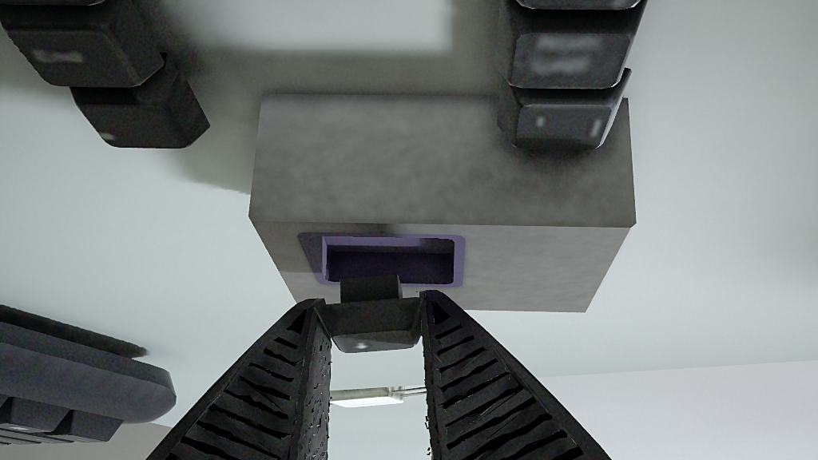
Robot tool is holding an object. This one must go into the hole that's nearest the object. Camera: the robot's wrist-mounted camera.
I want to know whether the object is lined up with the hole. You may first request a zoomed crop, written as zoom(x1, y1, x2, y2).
zoom(230, 120, 570, 460)
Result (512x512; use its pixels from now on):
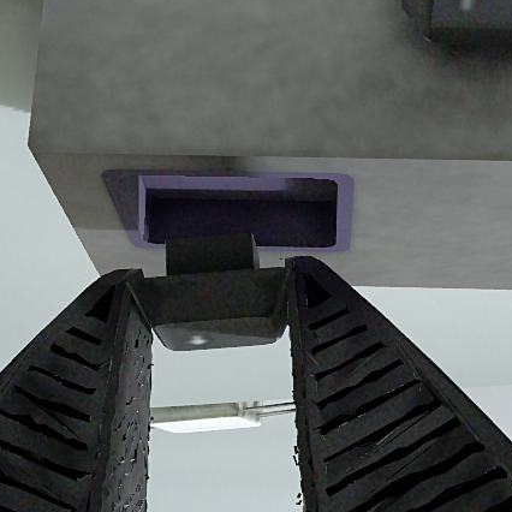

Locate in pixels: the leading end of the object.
[213, 249]

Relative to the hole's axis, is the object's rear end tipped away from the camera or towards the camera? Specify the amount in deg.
Away, 0.5°

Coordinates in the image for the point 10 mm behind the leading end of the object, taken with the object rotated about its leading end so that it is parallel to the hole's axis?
[208, 333]

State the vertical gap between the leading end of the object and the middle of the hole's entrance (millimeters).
3.4 mm

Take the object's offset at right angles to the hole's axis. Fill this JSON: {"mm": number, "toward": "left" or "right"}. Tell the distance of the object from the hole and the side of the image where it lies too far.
{"mm": 2.2, "toward": "left"}

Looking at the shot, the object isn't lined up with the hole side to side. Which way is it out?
Left

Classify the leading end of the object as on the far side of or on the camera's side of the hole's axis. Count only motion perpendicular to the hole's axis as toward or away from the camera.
Far side

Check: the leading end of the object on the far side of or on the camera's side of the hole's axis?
Far side

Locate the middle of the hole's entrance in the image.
[233, 213]

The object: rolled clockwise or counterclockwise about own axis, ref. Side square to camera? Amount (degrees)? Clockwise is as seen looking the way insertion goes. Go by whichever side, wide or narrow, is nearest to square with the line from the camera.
Counterclockwise, 5.8°

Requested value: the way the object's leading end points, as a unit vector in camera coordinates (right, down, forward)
[-0.06, -0.93, 0.35]

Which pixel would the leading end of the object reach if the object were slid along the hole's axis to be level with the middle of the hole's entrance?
[214, 221]

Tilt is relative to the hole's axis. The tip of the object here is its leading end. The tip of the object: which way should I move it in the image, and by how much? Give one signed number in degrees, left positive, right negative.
-5.6°

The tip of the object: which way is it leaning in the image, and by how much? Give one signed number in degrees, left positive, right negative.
5.6°
